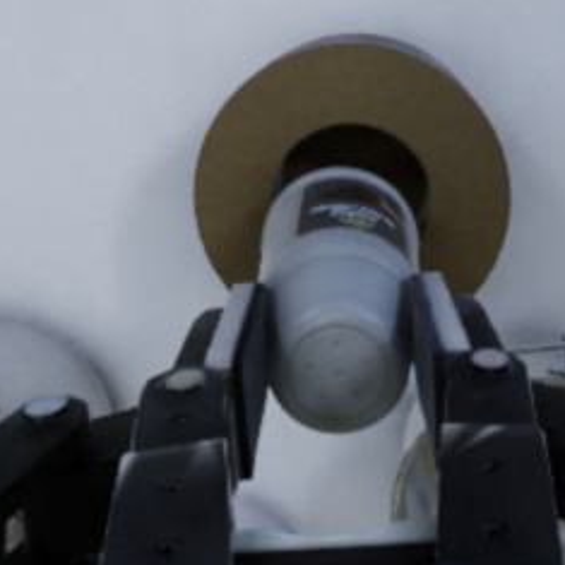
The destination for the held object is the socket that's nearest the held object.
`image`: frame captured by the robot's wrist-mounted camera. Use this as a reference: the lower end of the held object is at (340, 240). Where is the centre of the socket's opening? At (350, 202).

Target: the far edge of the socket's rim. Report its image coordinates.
(338, 276)

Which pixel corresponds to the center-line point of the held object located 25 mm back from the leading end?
(339, 274)

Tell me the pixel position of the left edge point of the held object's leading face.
(263, 229)

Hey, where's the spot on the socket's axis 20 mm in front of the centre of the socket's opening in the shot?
(347, 224)

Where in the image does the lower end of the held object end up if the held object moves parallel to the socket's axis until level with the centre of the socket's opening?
(342, 229)

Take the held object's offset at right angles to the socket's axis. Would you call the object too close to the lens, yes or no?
No

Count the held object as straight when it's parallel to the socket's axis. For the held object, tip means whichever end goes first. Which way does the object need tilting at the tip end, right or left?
Right

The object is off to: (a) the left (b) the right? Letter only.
a

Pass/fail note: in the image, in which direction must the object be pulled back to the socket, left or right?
Right

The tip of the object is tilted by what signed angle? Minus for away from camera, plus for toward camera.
-2°

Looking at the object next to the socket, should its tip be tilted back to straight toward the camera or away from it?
Its tip should be tilted back toward the camera.
